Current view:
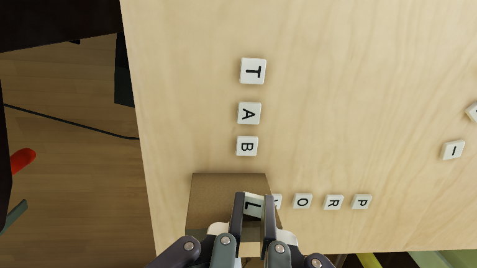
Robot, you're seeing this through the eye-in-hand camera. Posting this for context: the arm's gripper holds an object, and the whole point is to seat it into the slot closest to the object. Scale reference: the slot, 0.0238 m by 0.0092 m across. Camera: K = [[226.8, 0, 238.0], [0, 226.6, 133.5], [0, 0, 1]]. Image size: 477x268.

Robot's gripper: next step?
Turn the object 20° anticlockwise, as seen from its tail end. Then guide it straight in.
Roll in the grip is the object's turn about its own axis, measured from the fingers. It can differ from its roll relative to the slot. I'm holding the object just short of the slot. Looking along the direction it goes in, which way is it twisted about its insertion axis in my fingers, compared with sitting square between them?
Clockwise
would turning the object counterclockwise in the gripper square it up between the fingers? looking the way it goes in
yes
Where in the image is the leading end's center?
(251, 214)
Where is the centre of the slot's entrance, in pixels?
(249, 216)
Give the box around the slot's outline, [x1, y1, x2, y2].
[233, 211, 265, 221]
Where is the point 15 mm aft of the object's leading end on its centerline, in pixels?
(254, 199)
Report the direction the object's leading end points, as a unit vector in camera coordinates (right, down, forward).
[-0.07, 0.87, 0.48]
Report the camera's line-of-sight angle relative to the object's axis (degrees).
42°
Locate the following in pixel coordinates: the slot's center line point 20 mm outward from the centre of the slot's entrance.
(252, 196)
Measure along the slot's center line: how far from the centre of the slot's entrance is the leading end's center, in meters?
0.003 m
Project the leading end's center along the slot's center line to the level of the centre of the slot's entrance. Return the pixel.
(251, 216)
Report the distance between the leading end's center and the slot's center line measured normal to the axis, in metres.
0.002 m
